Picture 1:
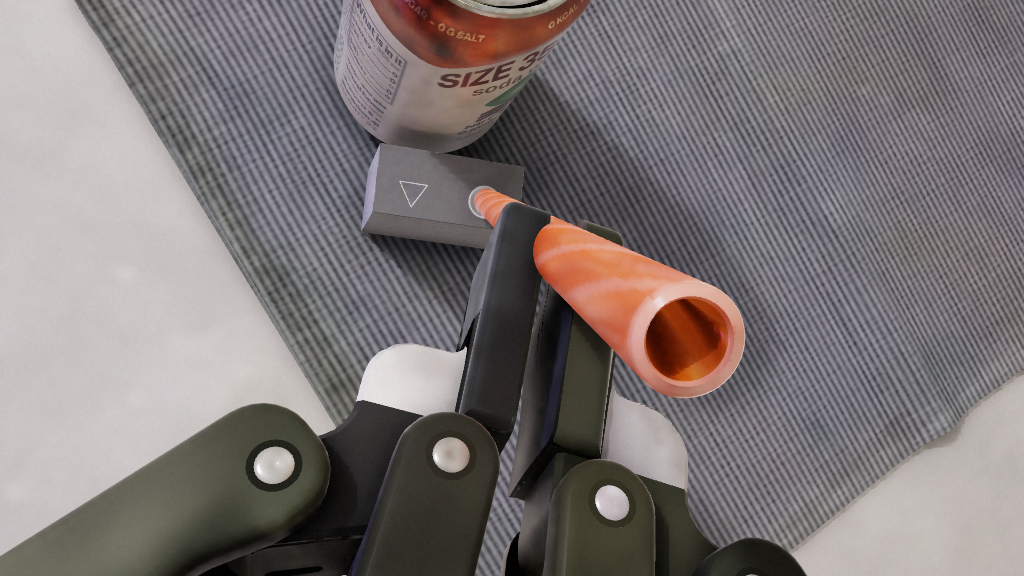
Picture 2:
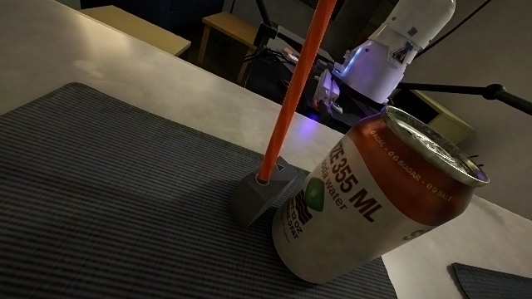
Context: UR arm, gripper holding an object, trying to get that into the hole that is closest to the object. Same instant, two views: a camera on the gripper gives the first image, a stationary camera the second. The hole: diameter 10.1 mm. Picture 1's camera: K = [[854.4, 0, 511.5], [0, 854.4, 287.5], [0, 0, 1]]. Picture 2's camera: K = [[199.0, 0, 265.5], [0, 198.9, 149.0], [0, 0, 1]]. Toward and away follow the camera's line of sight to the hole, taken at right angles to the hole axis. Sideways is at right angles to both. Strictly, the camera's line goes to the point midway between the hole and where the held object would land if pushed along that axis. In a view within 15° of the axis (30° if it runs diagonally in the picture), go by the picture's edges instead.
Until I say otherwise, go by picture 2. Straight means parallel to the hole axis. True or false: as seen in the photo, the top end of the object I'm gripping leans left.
True
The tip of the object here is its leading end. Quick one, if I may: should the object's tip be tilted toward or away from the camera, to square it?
Away
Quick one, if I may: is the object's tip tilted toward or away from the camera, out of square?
Toward
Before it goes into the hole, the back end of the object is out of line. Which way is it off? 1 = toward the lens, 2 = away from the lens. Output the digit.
2
